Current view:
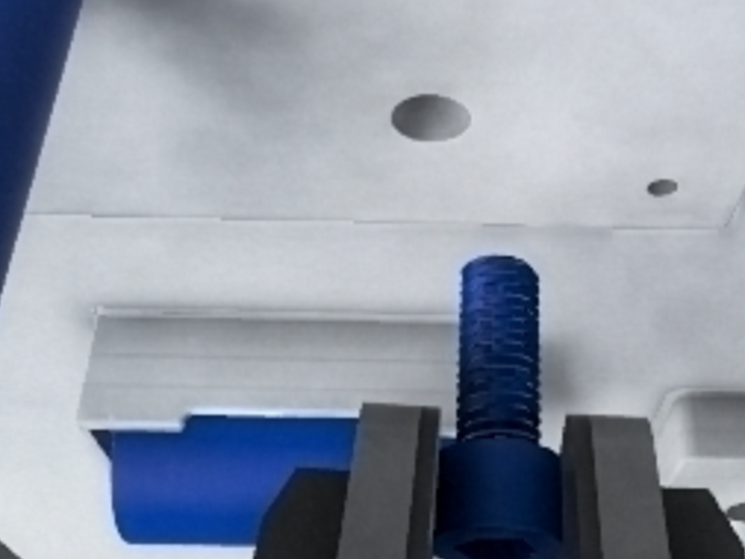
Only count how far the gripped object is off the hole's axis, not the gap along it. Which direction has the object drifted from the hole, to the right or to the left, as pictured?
It has drifted to the right.
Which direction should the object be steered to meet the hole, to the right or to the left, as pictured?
It should be steered to the left.
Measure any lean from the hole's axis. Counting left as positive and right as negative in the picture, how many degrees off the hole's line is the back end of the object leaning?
2°
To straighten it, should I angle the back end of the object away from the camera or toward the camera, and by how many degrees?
Away from the camera, 2 degrees
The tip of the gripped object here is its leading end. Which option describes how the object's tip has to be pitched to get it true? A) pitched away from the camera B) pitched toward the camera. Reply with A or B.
B
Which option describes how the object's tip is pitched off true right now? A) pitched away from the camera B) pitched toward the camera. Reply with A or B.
A
